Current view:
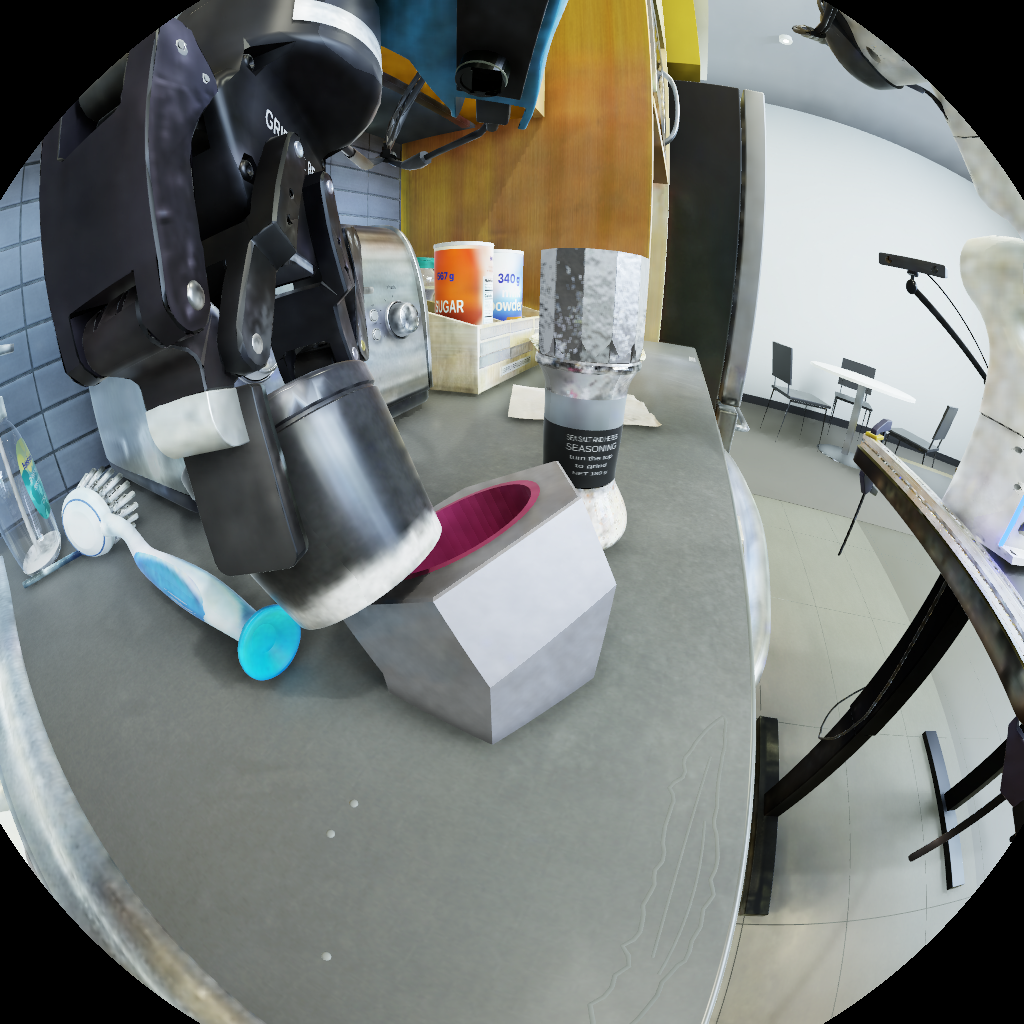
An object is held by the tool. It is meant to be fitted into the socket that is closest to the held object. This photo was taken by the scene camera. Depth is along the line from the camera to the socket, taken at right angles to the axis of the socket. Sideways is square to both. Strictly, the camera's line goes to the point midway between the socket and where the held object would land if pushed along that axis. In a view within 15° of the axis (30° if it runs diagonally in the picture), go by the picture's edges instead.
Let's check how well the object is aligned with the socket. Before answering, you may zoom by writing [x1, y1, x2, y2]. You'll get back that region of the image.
[160, 350, 650, 840]
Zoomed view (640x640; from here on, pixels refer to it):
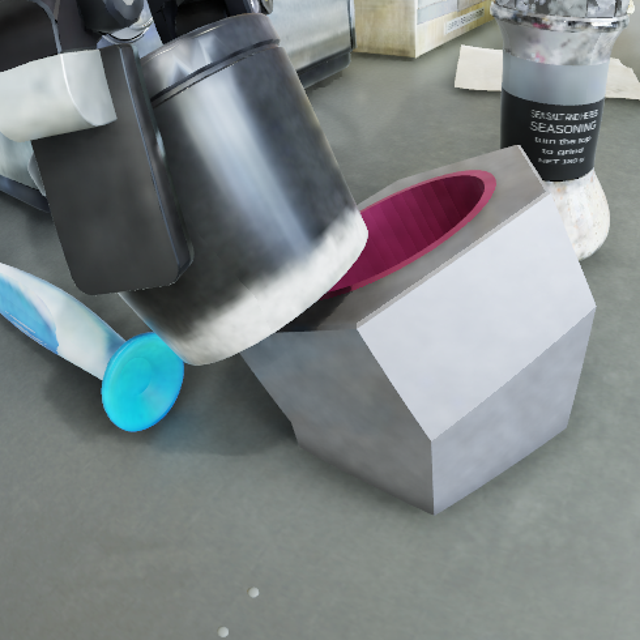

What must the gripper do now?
Swing the object's rear end 3° right, pivoting on its leading end. Move the object 3.04 cm right and 1.98 cm away from the camera. Then guide it straight in.
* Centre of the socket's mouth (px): (383, 229)
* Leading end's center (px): (272, 292)
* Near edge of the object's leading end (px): (277, 332)
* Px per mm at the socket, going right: 3.8
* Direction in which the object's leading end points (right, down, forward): [0.46, 0.83, 0.30]
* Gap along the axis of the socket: 0.61 cm
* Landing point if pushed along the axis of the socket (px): (287, 314)
